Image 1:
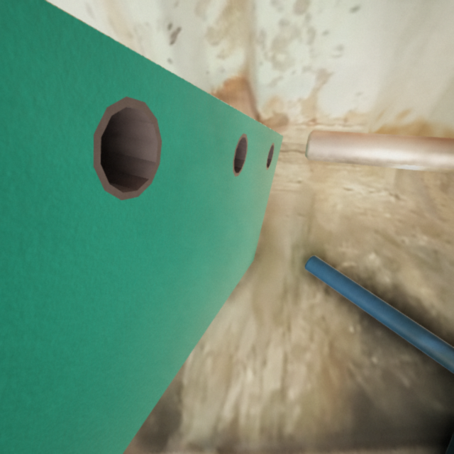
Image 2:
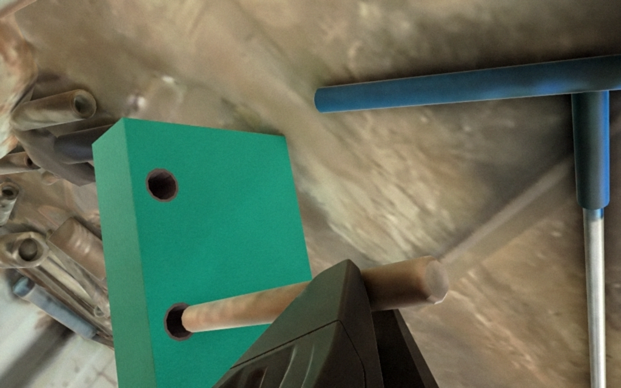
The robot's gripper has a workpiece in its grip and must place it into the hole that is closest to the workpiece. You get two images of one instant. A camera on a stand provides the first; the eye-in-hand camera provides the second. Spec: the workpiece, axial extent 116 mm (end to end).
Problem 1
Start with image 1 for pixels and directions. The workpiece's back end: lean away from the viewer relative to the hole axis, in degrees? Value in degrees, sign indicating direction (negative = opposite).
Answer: 0
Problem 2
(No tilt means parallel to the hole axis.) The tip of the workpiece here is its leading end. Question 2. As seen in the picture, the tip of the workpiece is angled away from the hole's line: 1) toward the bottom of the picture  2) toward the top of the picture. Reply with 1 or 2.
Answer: 1
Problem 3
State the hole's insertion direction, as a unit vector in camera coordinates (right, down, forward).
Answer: [-0.92, -0.27, 0.27]
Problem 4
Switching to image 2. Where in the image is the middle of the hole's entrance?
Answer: [181, 321]
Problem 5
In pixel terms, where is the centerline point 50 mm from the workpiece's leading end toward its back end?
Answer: [263, 307]
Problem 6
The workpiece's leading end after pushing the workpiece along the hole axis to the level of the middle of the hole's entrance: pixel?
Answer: [163, 324]
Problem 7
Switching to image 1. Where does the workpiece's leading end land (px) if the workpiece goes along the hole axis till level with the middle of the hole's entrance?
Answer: [245, 133]
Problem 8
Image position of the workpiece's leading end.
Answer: [307, 145]
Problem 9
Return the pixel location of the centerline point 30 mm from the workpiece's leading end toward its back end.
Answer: [406, 152]
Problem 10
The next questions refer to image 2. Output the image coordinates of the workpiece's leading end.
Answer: [192, 318]
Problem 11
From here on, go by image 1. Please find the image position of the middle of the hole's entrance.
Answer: [240, 155]
